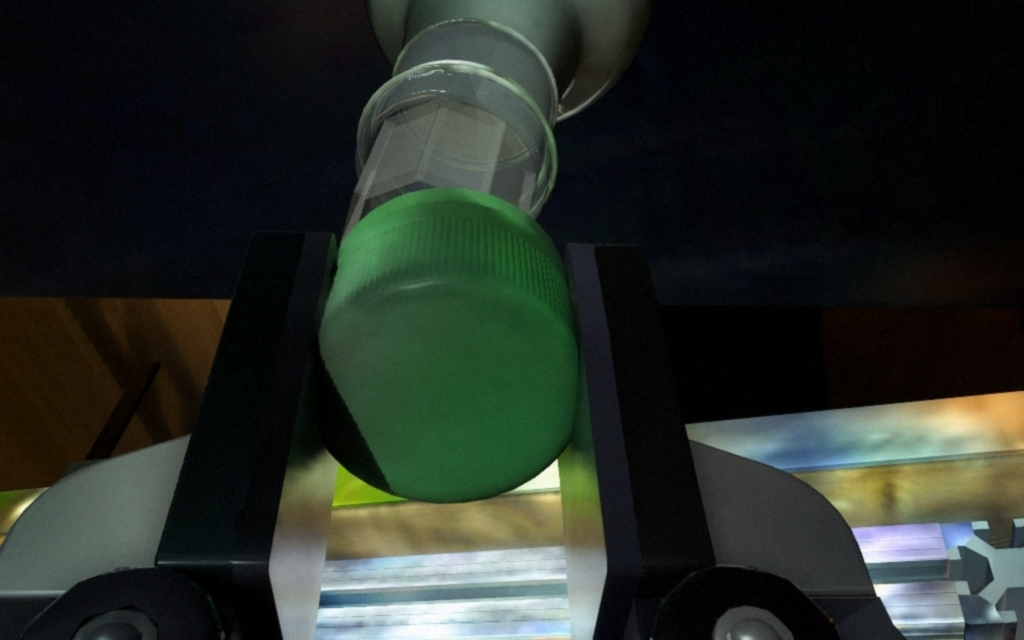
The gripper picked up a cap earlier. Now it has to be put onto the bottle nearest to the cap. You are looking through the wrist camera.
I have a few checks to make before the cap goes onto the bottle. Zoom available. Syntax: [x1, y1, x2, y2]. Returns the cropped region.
[300, 90, 700, 490]
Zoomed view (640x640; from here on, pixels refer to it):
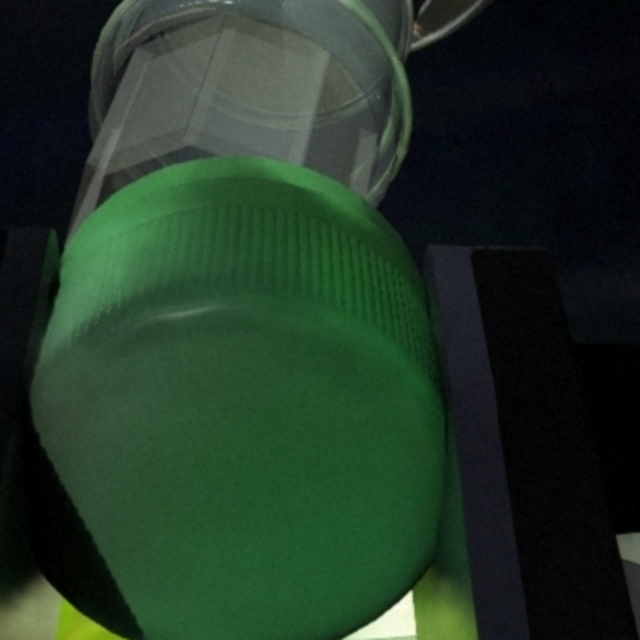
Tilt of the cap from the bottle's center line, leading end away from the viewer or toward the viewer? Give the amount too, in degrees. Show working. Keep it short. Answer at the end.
Leading end at (238, 331)
10 mm back along its center line: (236, 415)
If it were straight, that would be at (210, 440)
The difference has a component of 27.4 px toward the viewer
At about 11.29 px/mm, that's 27.4 / 11.29 = 2.4 mm
Its rear end leans asin(2.4 / 10) = 14° that way, so its leading end points away from the viewer
So: 14 degrees away
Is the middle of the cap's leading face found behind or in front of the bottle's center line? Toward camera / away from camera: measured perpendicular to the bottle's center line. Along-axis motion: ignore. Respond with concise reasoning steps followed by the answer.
Leading end at (238, 331), bottle at (207, 251)
Gap along the axis ≈ 8.2 mm
Pushed straight on, it lands at (259, 253)
Its miss has a component of 12.7 px toward the viewer
Scale that way ≈ 10.89 px/mm
Offset = 12.7 / 10.89 = 1.2 mm
So: In front
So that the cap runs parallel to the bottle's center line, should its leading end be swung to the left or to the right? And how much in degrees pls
6 degrees right
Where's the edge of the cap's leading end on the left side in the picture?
(48, 288)
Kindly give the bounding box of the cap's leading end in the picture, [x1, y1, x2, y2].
[46, 155, 427, 483]
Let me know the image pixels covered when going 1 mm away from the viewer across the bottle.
10.8
